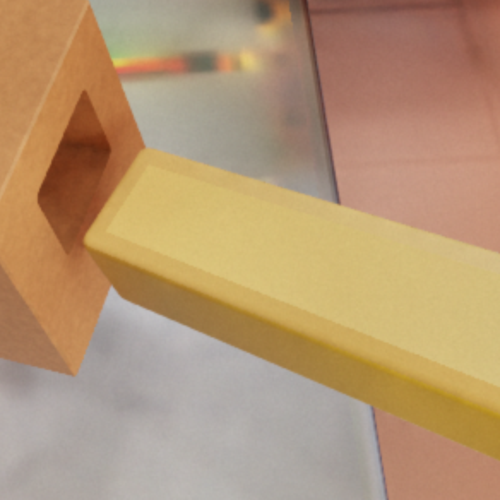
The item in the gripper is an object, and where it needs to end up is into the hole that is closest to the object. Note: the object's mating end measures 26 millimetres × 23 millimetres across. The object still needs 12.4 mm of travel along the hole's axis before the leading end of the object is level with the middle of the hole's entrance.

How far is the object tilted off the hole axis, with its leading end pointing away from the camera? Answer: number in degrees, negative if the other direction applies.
12

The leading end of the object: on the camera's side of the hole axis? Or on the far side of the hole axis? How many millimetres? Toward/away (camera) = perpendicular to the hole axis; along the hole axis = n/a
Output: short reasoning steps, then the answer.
Leading end at (128, 221), hole at (76, 173)
Gap along the axis ≈ 12.4 mm
Pushed straight in, it lands at (73, 210)
Its miss has a component of 4.5 px away from the camera
Scale that way ≈ 1.93 px/mm
Offset = 4.5 / 1.93 = 2.3 mm
Final answer: 2.3 mm to the far side
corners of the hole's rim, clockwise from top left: (84, 86), (112, 150), (68, 258), (35, 198)
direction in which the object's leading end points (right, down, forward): [-0.81, -0.24, 0.53]
